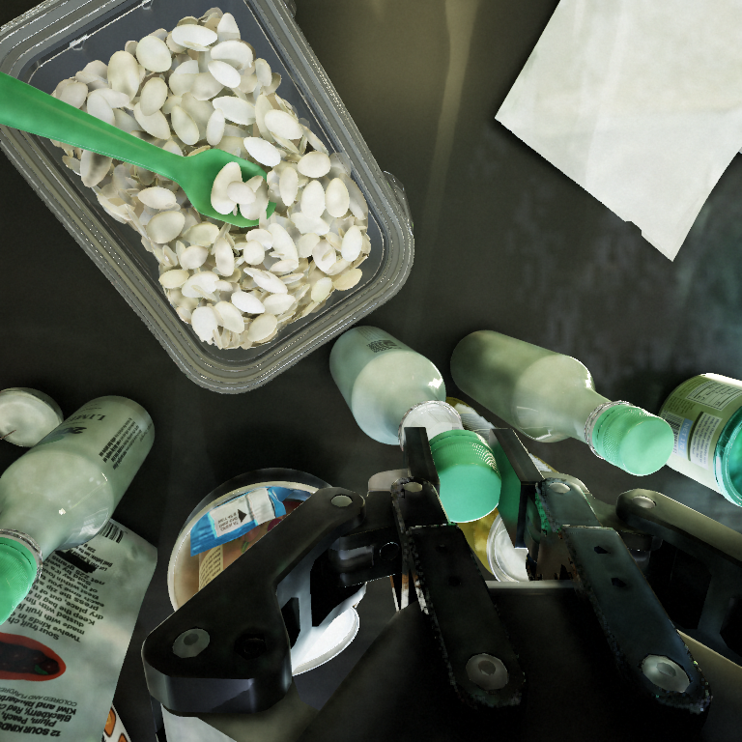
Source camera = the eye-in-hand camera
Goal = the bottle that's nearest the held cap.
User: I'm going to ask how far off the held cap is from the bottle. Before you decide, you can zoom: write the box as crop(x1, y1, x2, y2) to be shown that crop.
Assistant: crop(390, 410, 500, 520)
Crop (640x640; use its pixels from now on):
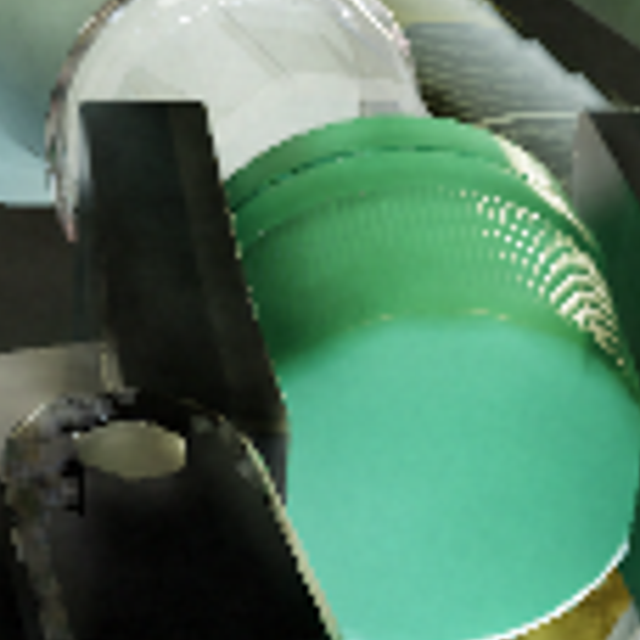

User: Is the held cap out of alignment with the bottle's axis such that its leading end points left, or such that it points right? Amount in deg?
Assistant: Right, 11°

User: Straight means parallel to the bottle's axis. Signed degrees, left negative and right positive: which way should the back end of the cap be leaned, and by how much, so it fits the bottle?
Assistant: +11°

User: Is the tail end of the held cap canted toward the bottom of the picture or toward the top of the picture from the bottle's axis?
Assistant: Down

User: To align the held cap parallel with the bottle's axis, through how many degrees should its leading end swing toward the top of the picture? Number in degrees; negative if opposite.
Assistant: -14

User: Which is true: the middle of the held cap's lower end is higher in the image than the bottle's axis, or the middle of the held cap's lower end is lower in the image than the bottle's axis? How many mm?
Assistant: Higher, 0.2 mm

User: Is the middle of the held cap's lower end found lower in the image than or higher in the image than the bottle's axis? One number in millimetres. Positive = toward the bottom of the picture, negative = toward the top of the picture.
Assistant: -0.2

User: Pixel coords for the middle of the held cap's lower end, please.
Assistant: (378, 286)

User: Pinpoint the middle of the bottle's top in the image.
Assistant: (318, 223)

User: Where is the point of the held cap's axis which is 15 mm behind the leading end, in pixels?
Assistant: (420, 454)

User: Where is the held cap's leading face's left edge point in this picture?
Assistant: (169, 278)

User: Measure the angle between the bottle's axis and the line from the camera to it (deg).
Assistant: 29°

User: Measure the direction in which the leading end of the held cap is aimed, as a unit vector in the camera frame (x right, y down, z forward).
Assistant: [0.00, -0.46, 0.89]

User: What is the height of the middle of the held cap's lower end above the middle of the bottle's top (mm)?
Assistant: 10.5 mm

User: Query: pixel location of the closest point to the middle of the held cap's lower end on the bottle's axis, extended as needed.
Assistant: (378, 289)

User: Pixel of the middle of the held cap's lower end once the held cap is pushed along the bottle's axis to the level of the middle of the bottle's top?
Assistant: (318, 221)

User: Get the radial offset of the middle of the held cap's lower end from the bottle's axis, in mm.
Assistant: 0.2 mm

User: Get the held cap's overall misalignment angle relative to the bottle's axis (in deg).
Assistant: 18°
